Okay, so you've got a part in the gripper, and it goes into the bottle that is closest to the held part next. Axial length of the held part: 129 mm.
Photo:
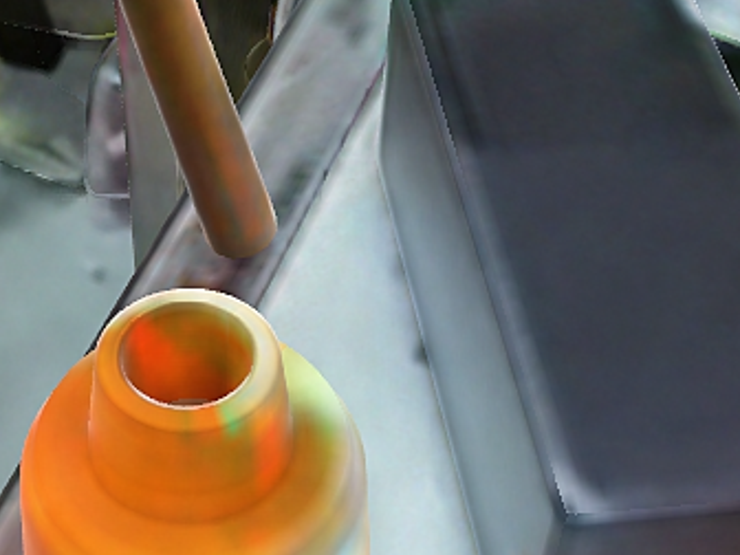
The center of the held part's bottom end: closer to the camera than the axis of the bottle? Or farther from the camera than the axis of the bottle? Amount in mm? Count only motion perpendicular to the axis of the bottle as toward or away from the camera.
Closer, 7.3 mm
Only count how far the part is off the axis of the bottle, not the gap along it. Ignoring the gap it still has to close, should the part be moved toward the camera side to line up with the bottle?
No
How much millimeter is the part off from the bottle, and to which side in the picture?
5.9 mm to the right
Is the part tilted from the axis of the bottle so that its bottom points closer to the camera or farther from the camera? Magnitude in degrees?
Farther, 12°
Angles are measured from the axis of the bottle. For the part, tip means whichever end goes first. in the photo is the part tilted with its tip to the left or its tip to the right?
right
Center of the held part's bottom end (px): (242, 234)
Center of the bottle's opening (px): (187, 353)
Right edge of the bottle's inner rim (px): (255, 351)
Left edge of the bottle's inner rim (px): (119, 355)
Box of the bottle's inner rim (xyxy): [121, 304, 253, 405]
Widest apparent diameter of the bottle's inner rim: 132 px
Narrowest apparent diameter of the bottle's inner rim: 102 px
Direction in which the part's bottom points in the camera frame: [0.18, 0.52, 0.83]
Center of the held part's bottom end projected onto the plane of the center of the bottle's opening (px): (244, 404)
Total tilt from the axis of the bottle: 15°
